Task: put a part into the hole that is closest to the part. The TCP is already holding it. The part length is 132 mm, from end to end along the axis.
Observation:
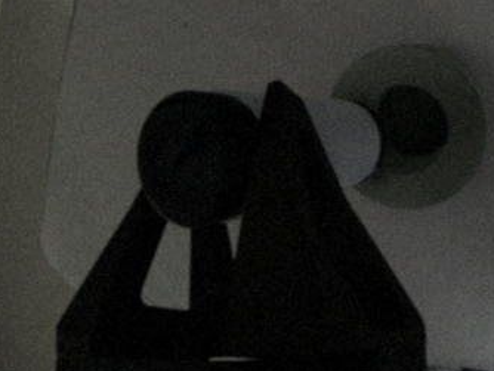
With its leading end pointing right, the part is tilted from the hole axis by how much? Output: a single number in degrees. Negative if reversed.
2
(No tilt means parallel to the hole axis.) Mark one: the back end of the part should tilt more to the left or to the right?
right
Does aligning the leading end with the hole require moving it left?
no
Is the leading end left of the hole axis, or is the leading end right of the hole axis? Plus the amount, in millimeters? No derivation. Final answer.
left, 27.6 mm
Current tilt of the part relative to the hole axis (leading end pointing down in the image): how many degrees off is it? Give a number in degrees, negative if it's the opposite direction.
10
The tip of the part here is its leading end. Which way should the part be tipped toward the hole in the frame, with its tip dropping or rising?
rising
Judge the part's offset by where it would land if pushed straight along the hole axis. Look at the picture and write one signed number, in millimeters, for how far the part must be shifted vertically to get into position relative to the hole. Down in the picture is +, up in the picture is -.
-9.1 mm
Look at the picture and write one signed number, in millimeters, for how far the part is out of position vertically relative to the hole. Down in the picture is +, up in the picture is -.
+9.1 mm
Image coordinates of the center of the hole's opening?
(402, 130)
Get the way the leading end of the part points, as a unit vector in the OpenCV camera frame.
[0.53, -0.04, 0.85]
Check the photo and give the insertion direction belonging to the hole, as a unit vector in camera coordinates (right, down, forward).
[0.50, -0.22, 0.84]
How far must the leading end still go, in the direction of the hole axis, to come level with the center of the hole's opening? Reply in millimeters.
Unclear at this size: about 0 to 22 mm. A closer look would help.
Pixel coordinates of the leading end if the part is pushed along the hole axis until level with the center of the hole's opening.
(349, 141)
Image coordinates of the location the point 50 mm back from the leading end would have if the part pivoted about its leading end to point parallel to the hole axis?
(306, 170)
